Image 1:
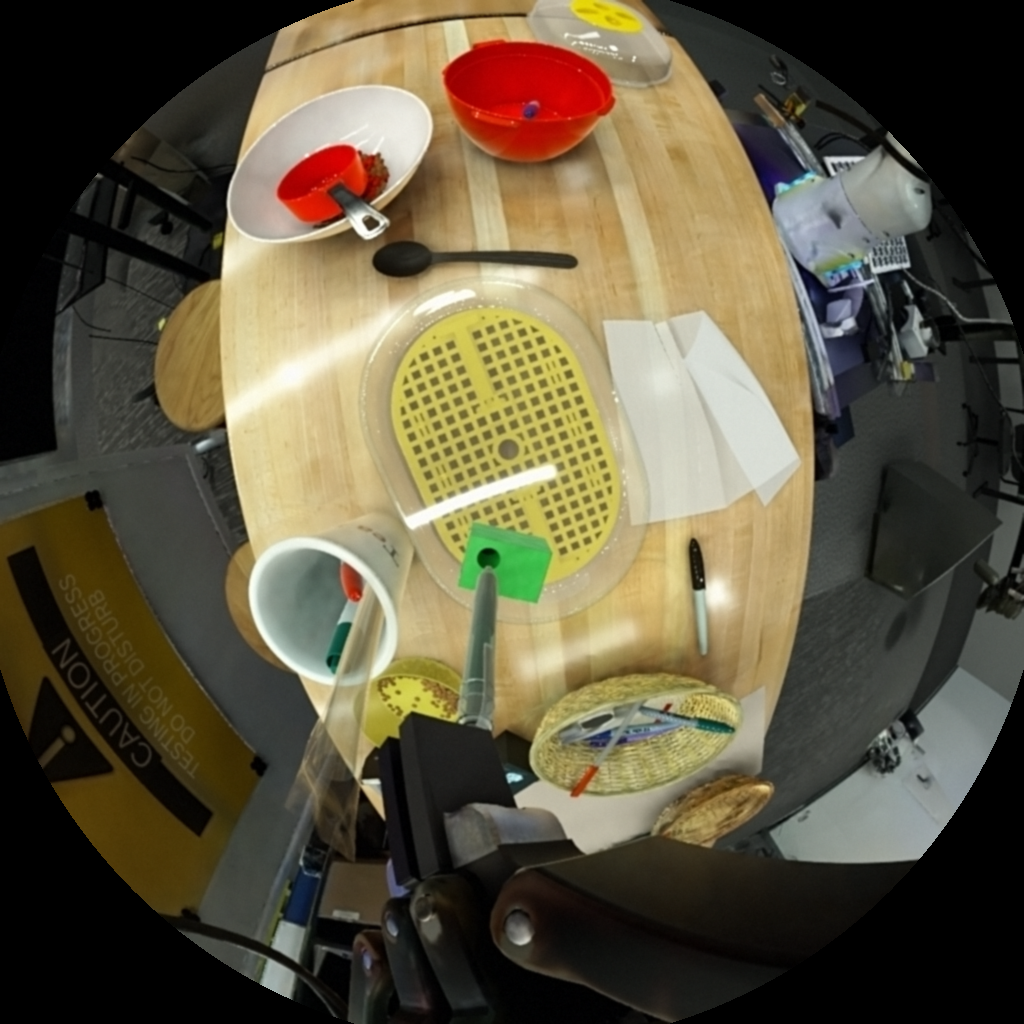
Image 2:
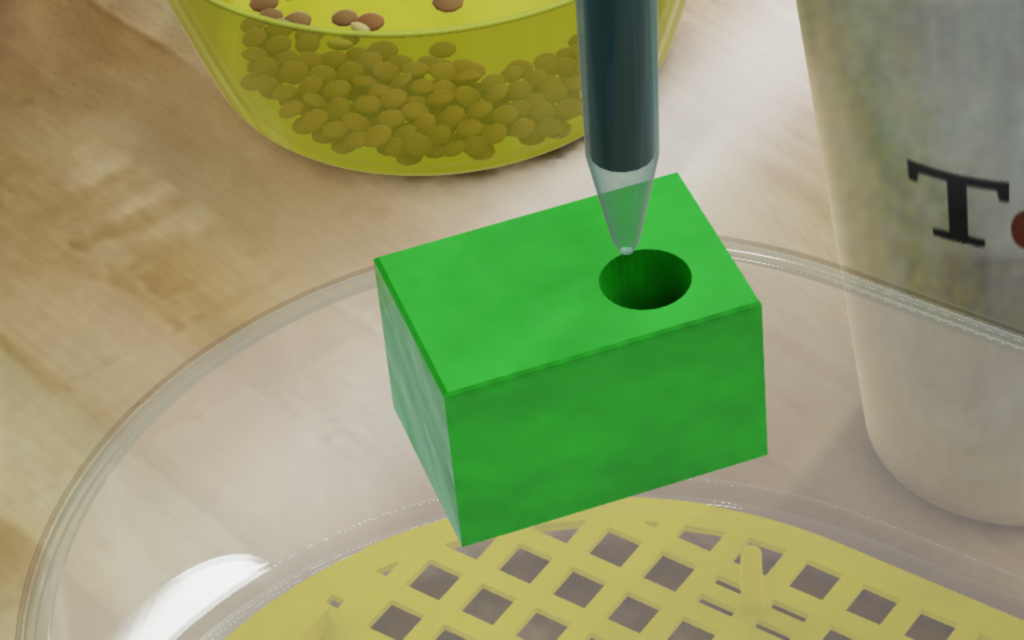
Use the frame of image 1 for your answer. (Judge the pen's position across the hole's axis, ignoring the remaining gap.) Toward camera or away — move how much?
4.5 mm toward the camera.
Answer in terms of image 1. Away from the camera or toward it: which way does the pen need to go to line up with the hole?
toward
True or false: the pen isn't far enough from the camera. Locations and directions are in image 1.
False
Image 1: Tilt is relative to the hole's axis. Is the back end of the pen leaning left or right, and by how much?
Left, 1.8°
